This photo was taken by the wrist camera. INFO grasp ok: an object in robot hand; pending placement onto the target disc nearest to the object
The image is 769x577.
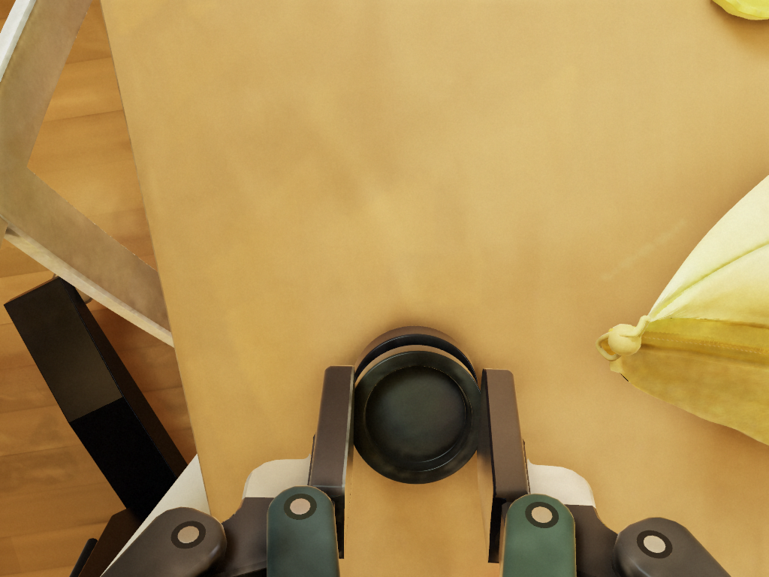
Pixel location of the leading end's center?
[415, 409]

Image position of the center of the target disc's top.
[415, 395]

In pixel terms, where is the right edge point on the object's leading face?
[481, 399]

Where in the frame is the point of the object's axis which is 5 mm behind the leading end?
[416, 415]

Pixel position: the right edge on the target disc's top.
[479, 385]

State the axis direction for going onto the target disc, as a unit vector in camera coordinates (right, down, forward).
[-0.02, -0.26, 0.96]

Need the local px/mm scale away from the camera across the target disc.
3.8

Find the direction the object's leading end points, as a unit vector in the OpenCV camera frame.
[-0.02, -0.13, 0.99]

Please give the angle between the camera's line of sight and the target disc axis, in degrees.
23

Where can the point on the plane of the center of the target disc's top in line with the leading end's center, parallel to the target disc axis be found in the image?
[413, 398]

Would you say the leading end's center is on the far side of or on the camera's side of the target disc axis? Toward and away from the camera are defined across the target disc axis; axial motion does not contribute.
far side

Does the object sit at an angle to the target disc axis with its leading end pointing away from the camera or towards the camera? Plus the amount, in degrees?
8 degrees away

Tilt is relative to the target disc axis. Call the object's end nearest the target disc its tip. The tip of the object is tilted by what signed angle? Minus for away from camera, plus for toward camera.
-8°
